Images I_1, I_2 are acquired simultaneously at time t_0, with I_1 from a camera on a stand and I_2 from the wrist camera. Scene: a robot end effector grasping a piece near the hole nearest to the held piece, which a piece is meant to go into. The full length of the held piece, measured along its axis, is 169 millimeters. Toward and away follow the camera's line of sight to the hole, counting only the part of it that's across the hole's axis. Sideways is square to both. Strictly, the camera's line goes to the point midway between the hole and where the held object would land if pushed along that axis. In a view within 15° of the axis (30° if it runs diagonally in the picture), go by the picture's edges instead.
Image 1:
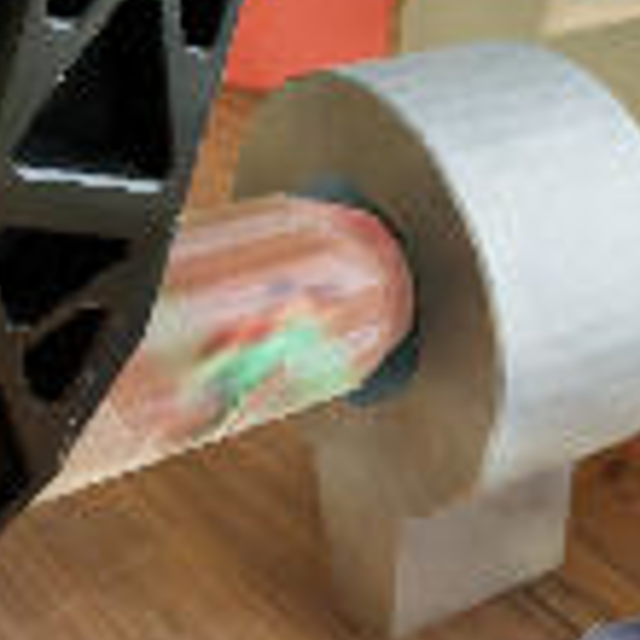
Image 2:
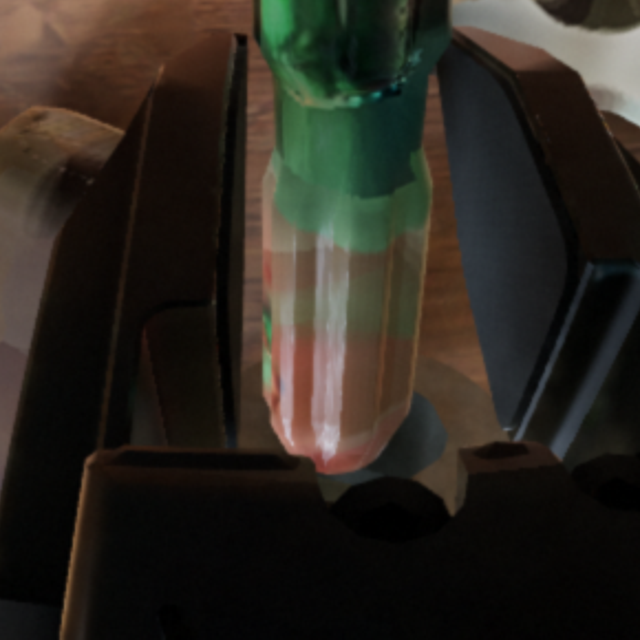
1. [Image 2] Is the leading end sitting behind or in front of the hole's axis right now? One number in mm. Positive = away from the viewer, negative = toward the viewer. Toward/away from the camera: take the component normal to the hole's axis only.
-5
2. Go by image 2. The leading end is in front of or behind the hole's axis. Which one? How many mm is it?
In front, 5 mm
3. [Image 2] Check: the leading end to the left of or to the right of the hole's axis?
Left
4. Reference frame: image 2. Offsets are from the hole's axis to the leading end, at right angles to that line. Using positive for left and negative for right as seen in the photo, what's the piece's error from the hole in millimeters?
+4 mm
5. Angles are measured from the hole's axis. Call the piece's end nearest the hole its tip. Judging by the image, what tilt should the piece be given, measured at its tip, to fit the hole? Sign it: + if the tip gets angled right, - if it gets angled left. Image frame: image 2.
-3°
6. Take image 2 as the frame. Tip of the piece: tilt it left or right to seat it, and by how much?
Left by 3°
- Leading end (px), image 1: (369, 275)
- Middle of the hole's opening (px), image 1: (343, 288)
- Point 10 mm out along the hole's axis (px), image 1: (271, 309)
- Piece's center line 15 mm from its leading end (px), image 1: (259, 310)
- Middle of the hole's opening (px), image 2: (364, 429)
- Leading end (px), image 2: (334, 444)
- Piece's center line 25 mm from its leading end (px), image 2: (342, 319)
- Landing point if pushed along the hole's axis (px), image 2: (333, 446)
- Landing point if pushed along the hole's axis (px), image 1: (374, 274)
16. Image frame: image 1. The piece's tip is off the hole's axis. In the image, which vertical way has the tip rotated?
Up
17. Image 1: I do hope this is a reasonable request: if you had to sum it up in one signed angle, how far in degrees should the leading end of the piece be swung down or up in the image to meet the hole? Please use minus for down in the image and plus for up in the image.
-2°
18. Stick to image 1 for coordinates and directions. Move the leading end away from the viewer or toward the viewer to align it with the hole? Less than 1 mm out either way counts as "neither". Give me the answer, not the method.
Away
